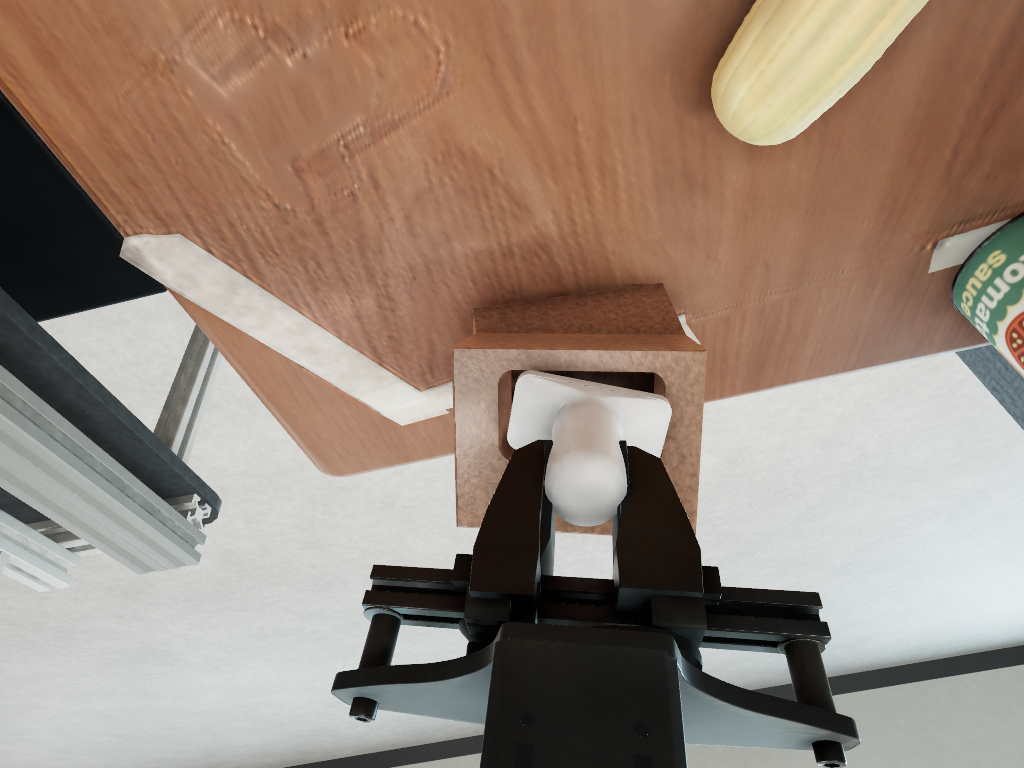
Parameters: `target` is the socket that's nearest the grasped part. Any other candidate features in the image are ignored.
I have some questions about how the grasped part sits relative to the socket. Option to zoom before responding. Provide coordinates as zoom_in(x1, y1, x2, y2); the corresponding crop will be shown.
zoom_in(430, 220, 760, 550)
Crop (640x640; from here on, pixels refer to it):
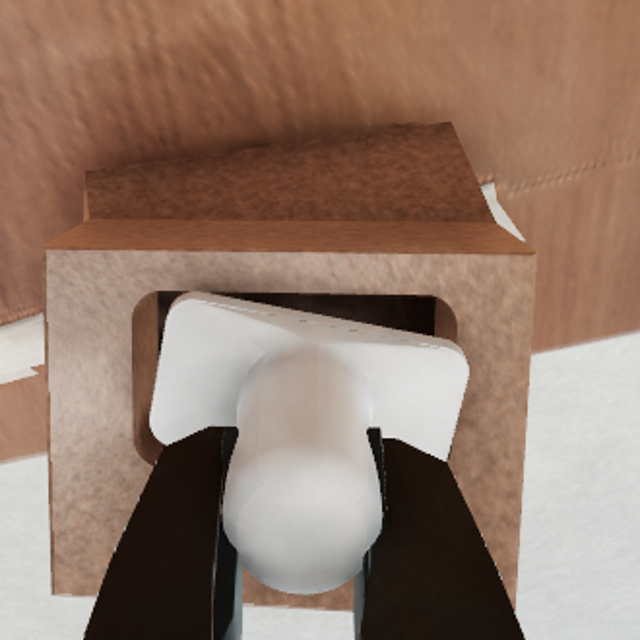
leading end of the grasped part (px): (305, 387)
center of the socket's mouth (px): (290, 384)
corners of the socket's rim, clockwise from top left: (131, 290), (458, 295), (450, 478), (133, 466)
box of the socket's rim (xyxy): [131, 290, 458, 478]
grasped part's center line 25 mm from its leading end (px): (303, 447)
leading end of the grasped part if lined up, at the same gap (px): (290, 386)
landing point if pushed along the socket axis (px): (305, 385)
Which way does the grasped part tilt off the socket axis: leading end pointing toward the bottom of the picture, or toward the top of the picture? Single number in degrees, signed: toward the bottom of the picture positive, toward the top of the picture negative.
-5
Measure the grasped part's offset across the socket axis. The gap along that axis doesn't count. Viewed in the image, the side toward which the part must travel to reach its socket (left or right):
Left
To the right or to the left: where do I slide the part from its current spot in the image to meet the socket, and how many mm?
To the left, 2 mm
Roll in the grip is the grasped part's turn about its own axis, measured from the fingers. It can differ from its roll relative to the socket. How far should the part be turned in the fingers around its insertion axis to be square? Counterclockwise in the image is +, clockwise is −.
10°
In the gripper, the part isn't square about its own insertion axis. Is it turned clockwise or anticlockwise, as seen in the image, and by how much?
clockwise, 10°
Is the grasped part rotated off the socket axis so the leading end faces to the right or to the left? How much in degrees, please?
0 degrees
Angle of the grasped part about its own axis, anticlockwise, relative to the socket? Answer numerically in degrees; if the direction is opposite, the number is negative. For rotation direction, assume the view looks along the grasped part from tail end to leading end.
-10
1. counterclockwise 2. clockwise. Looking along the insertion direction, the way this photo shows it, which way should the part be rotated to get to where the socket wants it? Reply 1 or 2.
1
